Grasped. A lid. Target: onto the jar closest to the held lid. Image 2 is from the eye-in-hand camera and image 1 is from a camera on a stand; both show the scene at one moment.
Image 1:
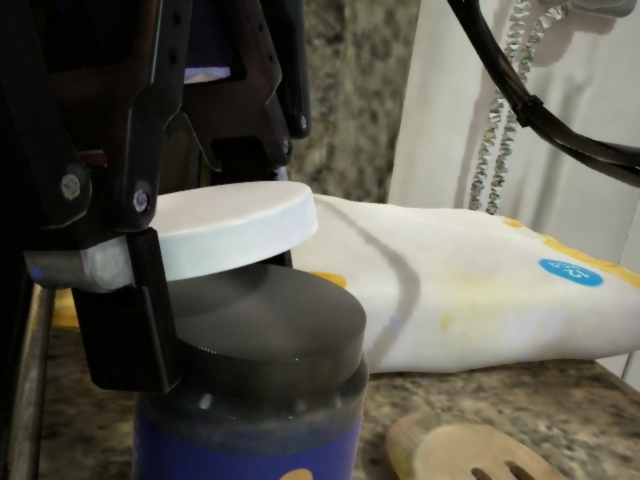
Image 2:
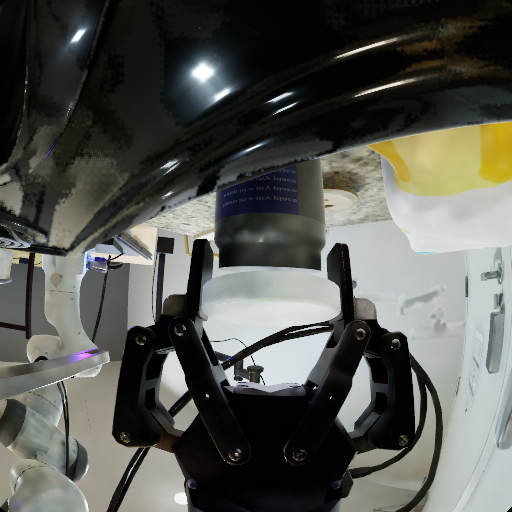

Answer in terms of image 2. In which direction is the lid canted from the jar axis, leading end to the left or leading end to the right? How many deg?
0°
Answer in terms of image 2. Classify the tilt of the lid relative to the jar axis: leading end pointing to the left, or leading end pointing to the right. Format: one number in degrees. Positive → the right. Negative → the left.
0
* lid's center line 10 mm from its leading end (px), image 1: (192, 209)
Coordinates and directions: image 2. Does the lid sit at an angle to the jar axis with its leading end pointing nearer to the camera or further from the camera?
further
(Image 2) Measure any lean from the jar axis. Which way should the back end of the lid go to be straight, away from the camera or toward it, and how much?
Away from the camera, 16 degrees.
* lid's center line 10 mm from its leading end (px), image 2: (270, 314)
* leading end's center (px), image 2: (271, 294)
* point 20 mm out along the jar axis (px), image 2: (268, 307)
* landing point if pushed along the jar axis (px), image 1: (197, 285)
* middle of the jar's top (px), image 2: (270, 271)
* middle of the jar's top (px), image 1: (260, 302)
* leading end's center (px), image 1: (200, 244)
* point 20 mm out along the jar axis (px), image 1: (267, 234)
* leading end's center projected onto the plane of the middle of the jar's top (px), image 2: (271, 268)
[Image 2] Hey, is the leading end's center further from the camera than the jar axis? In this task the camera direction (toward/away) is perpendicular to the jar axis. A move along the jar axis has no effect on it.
no
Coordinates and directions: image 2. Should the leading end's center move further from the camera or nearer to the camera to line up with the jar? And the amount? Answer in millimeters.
further, 19.6 mm
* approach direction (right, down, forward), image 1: [-0.12, 0.93, 0.33]
